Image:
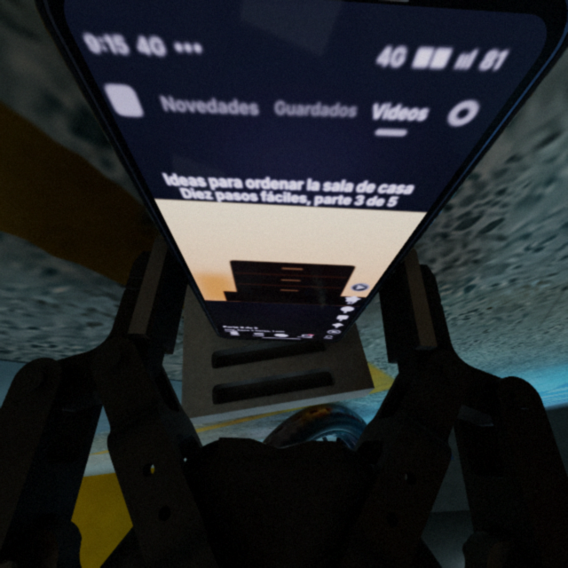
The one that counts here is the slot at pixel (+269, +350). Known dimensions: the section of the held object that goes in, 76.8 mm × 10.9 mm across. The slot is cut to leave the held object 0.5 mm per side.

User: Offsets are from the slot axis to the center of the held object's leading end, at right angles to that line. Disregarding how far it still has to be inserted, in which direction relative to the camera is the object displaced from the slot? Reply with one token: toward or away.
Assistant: away
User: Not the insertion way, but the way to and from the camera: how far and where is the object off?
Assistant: 4.4 mm too far from the camera
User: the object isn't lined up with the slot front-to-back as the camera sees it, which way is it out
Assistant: back, away from the camera
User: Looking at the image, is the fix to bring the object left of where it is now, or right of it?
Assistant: The fix is to bring it left.
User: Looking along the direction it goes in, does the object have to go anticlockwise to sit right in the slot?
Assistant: Yes
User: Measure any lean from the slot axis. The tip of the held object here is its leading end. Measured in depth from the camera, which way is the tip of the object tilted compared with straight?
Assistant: Away from the camera
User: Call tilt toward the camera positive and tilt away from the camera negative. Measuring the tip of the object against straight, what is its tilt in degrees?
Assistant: -5°
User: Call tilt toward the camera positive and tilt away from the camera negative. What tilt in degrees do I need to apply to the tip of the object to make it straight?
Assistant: +5°
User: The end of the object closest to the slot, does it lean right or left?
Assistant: It leans left.
